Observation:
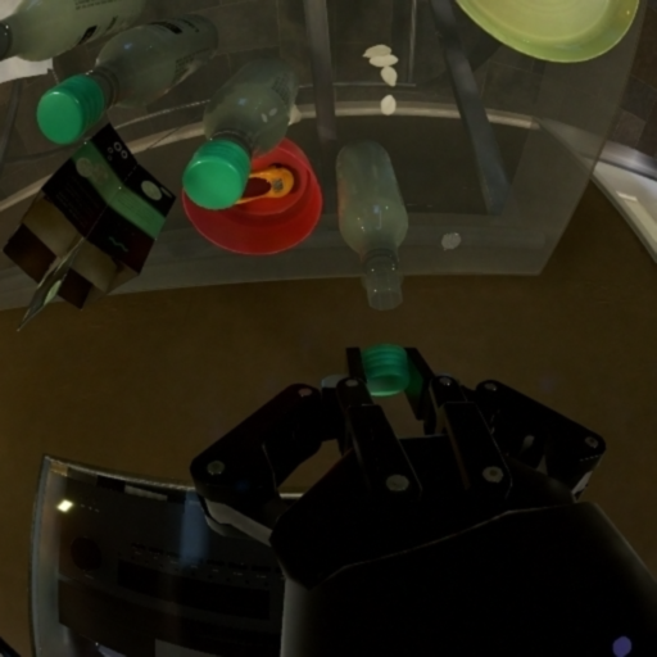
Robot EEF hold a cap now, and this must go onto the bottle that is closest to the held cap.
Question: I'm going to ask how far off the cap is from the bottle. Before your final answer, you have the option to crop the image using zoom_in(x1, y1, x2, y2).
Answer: zoom_in(290, 210, 470, 390)
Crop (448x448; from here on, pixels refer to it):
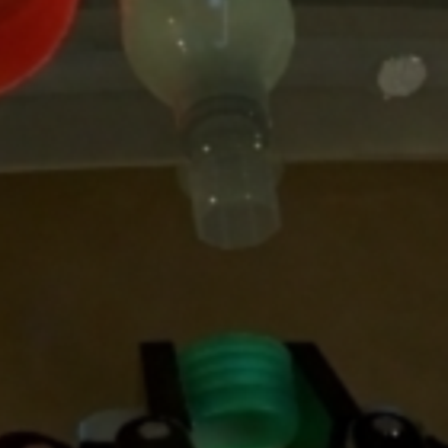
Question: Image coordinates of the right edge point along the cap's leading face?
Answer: x=291, y=356
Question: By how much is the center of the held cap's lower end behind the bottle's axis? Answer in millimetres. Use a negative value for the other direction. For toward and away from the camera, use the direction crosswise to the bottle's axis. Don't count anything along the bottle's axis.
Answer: 2
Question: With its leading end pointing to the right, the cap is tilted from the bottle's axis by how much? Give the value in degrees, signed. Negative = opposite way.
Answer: -1
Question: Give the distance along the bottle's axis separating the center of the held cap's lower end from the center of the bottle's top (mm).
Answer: 34
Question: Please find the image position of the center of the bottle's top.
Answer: x=238, y=223
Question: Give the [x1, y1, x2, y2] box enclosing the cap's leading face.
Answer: [166, 331, 291, 394]
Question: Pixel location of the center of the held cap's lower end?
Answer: x=229, y=364
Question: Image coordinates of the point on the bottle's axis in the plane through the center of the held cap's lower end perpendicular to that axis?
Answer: x=255, y=356
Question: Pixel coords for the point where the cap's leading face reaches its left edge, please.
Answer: x=167, y=372
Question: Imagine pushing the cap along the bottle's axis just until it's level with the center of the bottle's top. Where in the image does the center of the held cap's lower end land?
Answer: x=215, y=232
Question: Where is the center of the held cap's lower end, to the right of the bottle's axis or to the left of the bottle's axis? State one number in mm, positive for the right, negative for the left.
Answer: -5
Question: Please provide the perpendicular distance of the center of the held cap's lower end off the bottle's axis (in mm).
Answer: 6
